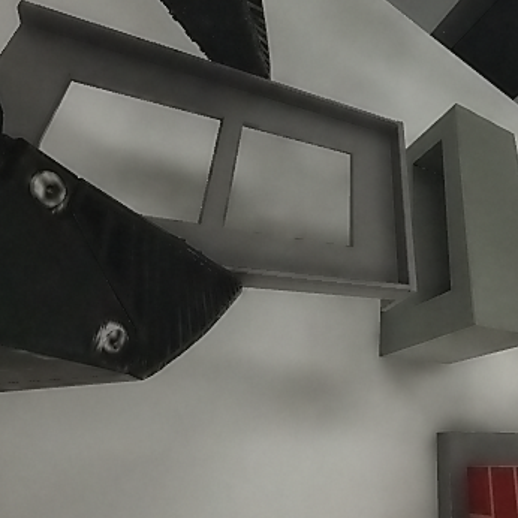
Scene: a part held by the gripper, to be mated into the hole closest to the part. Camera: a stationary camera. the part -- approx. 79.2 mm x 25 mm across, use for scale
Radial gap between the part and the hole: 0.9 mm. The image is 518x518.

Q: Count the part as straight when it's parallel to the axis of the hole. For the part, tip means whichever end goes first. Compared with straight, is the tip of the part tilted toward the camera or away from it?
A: The tip is tilted 2° toward the camera.
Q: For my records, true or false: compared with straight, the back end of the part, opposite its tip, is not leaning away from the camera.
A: False
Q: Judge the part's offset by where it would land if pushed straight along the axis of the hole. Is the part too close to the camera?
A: Yes.
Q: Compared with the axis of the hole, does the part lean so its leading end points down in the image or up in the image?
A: Up
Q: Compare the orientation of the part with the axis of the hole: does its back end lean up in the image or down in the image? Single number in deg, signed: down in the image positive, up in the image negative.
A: 6
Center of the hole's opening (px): [428, 217]
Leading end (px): [395, 210]
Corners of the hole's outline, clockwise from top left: [412, 163], [441, 138], [451, 290], [413, 306]
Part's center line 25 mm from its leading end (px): [339, 198]
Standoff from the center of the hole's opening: 26.2 mm
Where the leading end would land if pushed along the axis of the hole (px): [443, 226]
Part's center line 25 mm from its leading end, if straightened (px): [342, 192]
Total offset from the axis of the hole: 14.5 mm
